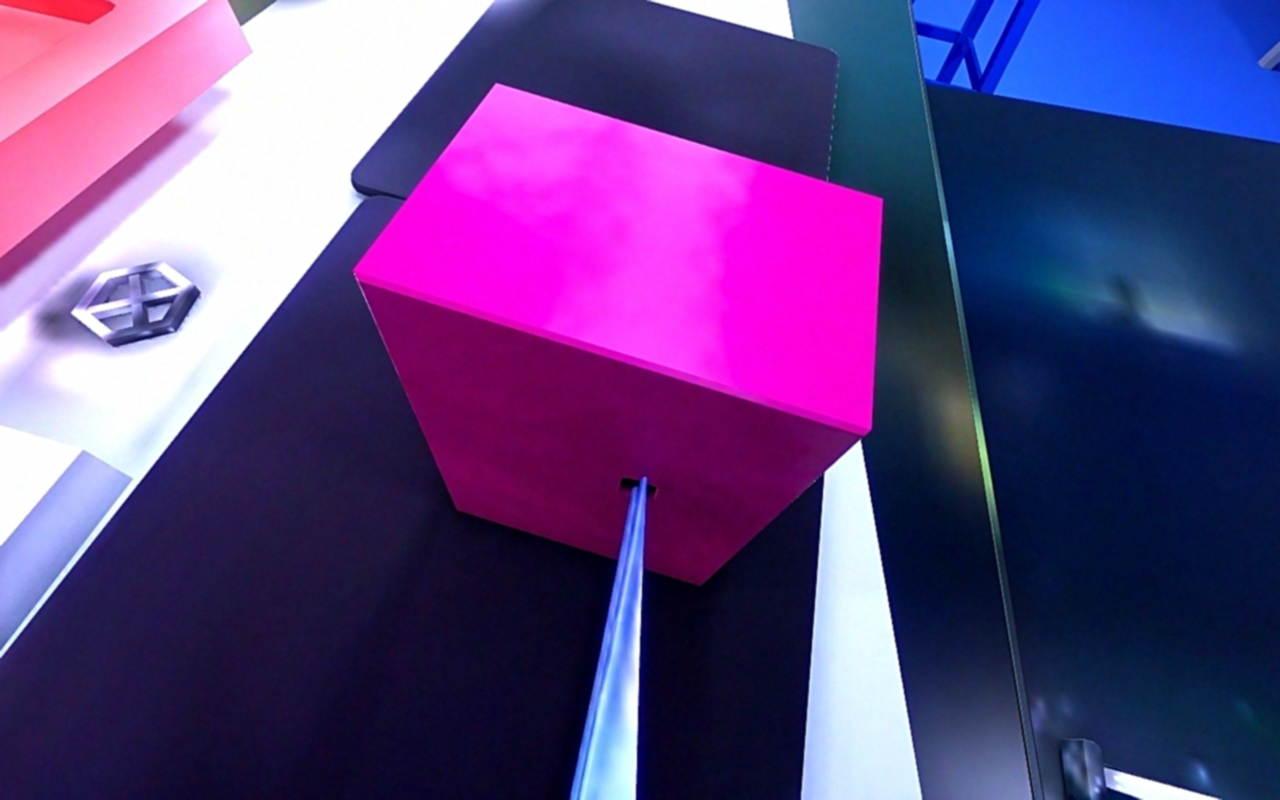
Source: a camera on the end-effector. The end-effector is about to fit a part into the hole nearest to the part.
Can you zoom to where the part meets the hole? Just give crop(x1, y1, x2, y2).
crop(520, 370, 830, 680)
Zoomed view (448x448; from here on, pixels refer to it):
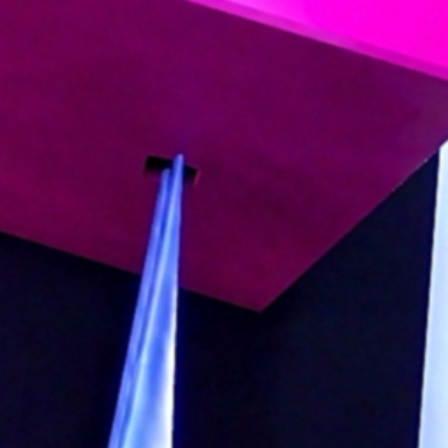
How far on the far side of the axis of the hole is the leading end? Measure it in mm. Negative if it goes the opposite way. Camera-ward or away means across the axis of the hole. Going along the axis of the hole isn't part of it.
-6
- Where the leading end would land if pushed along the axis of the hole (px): (175, 153)
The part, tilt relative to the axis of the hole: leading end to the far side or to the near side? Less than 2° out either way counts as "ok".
Far side
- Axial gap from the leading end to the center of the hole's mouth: 1 mm
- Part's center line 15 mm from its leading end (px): (156, 305)
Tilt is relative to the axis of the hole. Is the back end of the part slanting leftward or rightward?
It slants rightward.
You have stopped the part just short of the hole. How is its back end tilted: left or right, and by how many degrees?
Right, 8°
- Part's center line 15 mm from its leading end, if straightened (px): (131, 305)
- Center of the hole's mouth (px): (170, 173)
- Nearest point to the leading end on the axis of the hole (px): (167, 183)
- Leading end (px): (172, 164)
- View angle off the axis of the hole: 68°
